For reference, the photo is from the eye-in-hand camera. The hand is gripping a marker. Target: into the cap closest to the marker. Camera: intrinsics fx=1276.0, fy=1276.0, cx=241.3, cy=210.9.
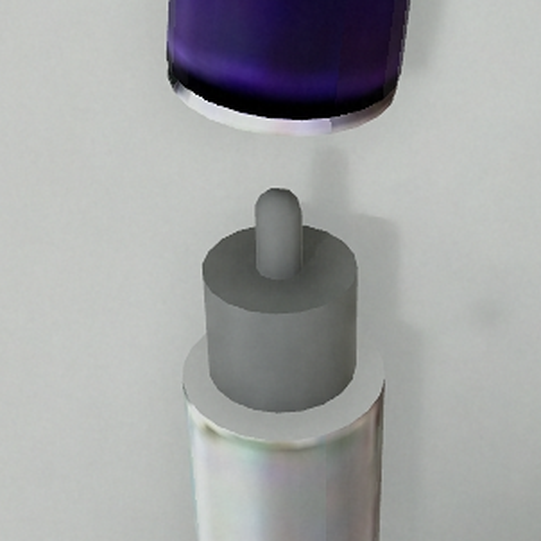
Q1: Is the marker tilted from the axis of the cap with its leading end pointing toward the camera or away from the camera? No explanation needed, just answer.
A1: away
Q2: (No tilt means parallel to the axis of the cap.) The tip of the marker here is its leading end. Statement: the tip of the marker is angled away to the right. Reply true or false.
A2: false
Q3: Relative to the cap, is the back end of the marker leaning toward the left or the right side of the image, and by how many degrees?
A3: Toward the right side, 6 degrees
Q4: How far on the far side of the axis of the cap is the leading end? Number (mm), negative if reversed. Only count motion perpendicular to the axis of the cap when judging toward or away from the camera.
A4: -2
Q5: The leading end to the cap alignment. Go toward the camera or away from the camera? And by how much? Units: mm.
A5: 2 mm away
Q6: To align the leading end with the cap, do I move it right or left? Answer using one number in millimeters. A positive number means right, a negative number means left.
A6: 0
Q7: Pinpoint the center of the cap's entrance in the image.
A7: (281, 75)
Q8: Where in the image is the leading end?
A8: (277, 190)
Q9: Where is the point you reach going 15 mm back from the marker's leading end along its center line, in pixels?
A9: (282, 389)
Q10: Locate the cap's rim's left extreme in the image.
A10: (185, 66)
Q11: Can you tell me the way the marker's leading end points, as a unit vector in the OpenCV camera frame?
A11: [-0.04, -0.84, -0.54]
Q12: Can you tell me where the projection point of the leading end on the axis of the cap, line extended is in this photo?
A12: (272, 173)
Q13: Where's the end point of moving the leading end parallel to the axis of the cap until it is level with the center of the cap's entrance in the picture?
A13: (286, 91)
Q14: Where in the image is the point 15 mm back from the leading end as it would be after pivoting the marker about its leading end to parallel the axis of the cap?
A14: (259, 383)
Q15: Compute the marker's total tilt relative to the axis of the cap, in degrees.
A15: 6
